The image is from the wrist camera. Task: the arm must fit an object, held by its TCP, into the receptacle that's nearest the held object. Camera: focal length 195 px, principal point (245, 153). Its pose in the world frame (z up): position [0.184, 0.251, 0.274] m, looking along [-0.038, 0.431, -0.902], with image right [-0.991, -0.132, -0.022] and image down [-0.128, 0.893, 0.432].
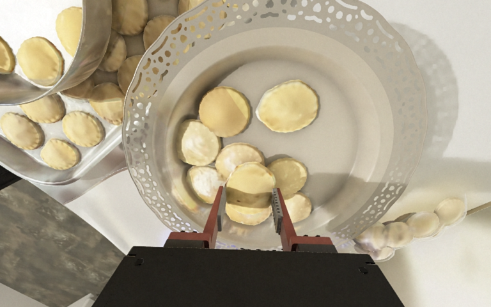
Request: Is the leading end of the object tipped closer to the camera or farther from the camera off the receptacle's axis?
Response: Farther

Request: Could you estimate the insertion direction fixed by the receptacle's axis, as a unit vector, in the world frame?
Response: [0.00, 0.00, -1.00]

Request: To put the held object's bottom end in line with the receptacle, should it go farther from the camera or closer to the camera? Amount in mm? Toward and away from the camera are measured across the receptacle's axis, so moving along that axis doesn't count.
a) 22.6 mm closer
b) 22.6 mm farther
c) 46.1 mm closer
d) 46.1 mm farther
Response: a

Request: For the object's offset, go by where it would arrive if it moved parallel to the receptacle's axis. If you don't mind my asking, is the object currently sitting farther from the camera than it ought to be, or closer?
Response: farther

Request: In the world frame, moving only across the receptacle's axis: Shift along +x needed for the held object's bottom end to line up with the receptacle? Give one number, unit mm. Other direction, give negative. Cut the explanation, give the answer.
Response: -28.3

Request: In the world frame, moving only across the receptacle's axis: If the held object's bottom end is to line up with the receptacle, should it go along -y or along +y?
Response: -y

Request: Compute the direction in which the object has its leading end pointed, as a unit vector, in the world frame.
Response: [-0.01, 0.11, -0.99]

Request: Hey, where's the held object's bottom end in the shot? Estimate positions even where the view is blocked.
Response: (250, 189)

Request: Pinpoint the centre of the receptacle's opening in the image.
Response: (282, 160)

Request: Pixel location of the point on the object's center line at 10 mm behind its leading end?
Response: (250, 194)

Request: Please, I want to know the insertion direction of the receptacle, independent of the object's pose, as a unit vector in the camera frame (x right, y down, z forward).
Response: [0.02, -0.43, 0.90]

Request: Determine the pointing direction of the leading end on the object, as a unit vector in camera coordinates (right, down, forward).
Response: [0.01, -0.33, 0.94]

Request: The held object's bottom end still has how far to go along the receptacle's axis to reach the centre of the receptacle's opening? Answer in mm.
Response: 9.8 mm

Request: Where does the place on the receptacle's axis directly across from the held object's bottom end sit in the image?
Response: (284, 165)

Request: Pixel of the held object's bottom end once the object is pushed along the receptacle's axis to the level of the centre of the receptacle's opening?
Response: (250, 183)

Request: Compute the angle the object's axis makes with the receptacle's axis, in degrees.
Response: 6 degrees
